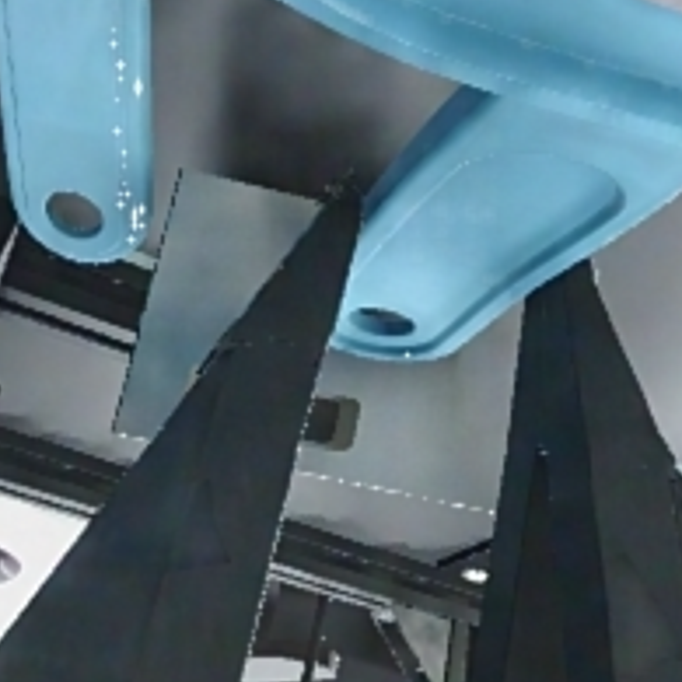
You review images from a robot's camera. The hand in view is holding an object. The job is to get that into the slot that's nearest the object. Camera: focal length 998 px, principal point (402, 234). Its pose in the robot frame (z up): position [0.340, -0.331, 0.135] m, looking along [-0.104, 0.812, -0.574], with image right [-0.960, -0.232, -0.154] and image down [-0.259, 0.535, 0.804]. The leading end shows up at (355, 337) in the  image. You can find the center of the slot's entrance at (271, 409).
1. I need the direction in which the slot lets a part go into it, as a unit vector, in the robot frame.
[0.00, 0.92, -0.40]
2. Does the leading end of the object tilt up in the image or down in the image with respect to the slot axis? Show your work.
Leading end at (355, 337)
50 mm back along its center line: (477, 228)
If it were straight, that would be at (399, 309)
The difference has a component of 85.5 px up in the image
At about 7.97 px/mm, that's 85.5 / 7.97 = 10.7 mm
Its rear end leans asin(10.7 / 50) = 12° that way, so its leading end points down in the image
So: Down
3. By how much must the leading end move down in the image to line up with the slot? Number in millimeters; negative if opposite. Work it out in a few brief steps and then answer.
Leading end at (355, 337), slot at (271, 409)
Gap along the axis ≈ 2.2 mm
Pushed straight in, it lands at (354, 338)
Its miss has a component of 72.0 px up in the image
Scale that way ≈ 5.92 px/mm
Offset = 72.0 / 5.92 = 12.2 mm
So: 12.2
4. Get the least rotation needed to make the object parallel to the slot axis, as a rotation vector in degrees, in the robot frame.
[-15, 4, 8]
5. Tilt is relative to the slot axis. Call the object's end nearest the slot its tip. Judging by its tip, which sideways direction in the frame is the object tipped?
Left
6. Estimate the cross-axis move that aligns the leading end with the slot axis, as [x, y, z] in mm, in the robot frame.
[10.6, 6.0, 13.8]
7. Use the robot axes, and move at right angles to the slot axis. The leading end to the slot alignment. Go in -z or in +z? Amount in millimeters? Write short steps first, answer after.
Move right ≈ -13.8 mm, along [-0.97, -0.09, -0.22]
Move down in the image ≈ 12.2 mm, along [-0.24, 0.39, 0.89]
z: -13.8 × -0.22 + 12.2 × 0.89 = 13.9 mm
So: +z, 13.9 mm
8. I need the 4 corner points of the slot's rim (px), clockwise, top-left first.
(192, 362), (363, 399), (350, 456), (178, 419)
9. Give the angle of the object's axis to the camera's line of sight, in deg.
24°
